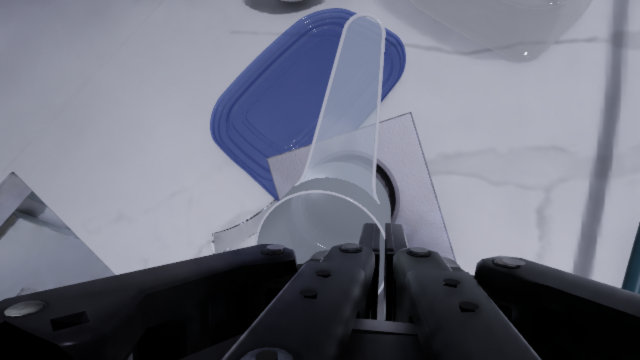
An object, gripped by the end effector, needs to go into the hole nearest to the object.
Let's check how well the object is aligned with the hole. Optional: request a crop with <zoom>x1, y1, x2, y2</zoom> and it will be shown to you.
<zoom>280, 130, 440, 290</zoom>
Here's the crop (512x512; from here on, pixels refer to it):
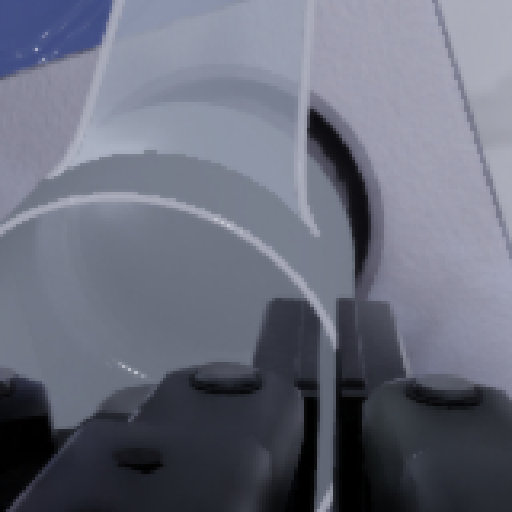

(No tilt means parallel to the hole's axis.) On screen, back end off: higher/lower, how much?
Lower, 12°

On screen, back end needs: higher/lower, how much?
Higher, 12°

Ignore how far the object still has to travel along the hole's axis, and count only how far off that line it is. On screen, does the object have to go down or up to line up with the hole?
Up

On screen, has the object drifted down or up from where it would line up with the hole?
Down
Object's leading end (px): (193, 252)
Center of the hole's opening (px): (221, 224)
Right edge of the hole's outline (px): (370, 227)
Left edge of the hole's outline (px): (78, 221)
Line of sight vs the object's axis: 22°
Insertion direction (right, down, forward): [0.20, -0.06, 0.98]
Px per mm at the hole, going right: 6.3
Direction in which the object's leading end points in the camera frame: [0.19, -0.27, 0.94]

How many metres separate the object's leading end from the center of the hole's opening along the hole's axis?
Hard to tell from nearly end-on: probably 0.0140 to 0.0350 m. A look from the side would settle it.
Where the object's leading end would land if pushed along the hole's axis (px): (214, 234)
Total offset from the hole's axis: 0.0020 m
